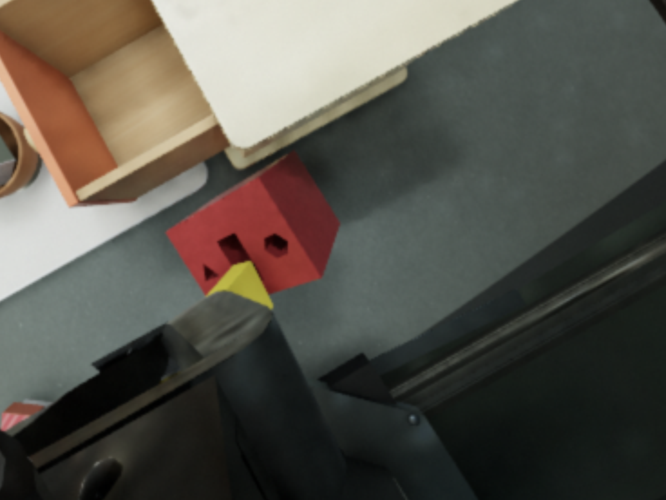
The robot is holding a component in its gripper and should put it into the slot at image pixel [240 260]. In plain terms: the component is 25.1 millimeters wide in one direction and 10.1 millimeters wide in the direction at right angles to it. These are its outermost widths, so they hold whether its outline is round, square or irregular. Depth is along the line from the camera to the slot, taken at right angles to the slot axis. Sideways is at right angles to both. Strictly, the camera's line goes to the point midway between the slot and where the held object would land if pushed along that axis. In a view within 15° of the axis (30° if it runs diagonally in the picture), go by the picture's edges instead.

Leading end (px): (254, 284)
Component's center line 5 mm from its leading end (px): (250, 290)
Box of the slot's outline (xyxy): [216, 232, 264, 287]
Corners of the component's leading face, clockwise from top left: (234, 263), (251, 259), (273, 305), (257, 307)
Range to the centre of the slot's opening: 15.6 cm
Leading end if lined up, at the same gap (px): (237, 264)
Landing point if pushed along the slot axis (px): (256, 280)
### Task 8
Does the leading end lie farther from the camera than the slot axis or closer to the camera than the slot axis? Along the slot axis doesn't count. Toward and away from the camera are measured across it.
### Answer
Farther
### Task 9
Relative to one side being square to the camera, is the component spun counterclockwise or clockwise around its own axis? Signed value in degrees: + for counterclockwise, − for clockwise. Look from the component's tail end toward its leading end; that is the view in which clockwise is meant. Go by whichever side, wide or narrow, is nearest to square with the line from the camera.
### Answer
-34
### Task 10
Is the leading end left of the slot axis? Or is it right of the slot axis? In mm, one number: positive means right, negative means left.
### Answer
+11.9
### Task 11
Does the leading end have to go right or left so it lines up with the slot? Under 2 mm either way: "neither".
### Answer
Left
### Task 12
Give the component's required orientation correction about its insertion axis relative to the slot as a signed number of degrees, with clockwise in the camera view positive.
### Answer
-7°
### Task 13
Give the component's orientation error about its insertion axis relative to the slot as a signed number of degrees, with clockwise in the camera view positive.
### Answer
7°
